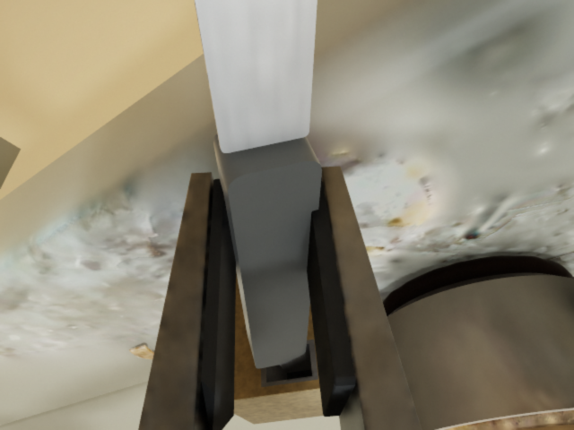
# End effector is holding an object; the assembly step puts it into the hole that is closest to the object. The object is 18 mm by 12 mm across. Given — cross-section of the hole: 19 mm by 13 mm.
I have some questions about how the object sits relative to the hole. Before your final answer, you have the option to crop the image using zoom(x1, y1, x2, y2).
zoom(100, 200, 310, 410)
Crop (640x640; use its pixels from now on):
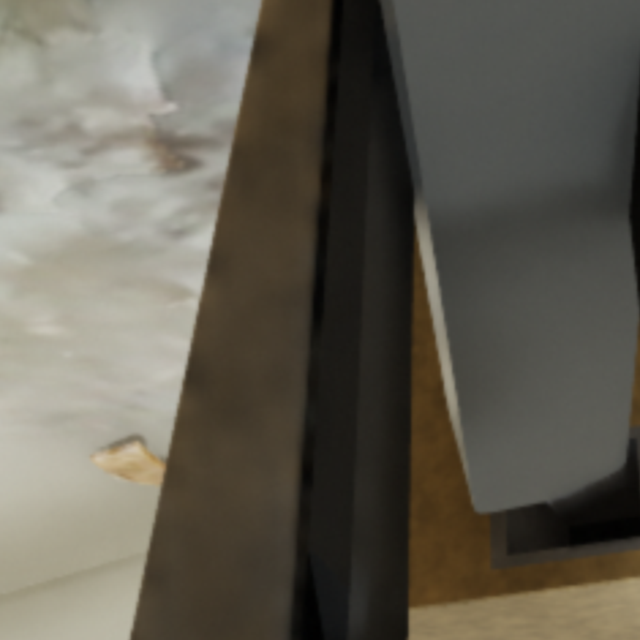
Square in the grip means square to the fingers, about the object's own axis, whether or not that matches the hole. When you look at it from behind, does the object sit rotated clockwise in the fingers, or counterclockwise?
counterclockwise
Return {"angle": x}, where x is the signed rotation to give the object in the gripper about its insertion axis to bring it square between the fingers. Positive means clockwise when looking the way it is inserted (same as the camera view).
{"angle": 14}
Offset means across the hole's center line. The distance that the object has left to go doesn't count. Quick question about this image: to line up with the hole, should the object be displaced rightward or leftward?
It should be displaced leftward.
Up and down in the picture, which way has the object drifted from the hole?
Down
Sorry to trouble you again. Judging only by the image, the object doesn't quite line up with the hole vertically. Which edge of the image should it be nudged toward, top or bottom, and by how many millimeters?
Top, 1.5 mm
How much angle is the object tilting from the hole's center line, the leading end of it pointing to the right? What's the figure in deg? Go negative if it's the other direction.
-15
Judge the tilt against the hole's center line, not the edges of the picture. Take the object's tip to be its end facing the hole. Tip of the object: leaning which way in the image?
Left
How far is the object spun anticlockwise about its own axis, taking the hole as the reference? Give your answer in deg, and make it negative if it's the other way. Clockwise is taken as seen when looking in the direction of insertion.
14
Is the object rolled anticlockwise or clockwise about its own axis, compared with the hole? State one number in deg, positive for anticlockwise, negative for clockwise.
14
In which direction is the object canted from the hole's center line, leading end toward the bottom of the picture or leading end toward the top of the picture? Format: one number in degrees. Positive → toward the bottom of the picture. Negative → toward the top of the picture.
1
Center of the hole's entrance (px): (572, 495)
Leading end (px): (537, 450)
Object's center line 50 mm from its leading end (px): (526, 249)
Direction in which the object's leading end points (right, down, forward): [0.00, 0.62, 0.79]
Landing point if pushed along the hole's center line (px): (584, 506)
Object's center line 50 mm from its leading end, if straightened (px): (378, 267)
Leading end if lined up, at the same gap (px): (523, 439)
